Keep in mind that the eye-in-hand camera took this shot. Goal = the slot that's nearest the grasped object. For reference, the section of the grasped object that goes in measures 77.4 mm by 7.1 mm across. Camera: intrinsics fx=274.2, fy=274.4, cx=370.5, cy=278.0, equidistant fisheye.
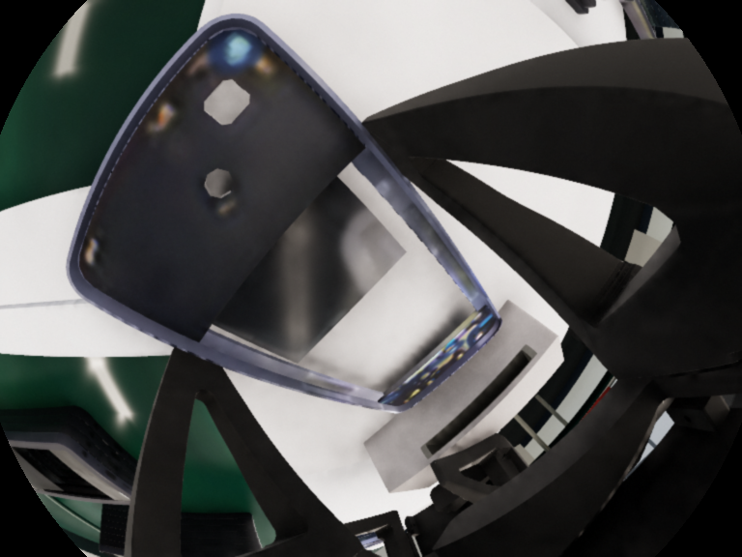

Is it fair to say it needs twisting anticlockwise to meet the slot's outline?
Yes
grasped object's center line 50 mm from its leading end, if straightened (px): [400, 337]
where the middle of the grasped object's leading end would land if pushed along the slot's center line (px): [461, 375]
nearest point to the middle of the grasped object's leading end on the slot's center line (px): [468, 402]
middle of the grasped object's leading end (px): [450, 368]
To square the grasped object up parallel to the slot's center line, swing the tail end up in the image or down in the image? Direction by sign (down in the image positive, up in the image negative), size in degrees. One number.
-1
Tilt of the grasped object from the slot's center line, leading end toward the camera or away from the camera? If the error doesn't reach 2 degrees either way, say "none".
away
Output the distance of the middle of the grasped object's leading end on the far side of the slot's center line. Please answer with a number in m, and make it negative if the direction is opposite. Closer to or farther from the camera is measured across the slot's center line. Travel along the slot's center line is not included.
0.0198
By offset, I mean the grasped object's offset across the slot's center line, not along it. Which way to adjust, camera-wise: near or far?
Near.
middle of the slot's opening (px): [478, 405]
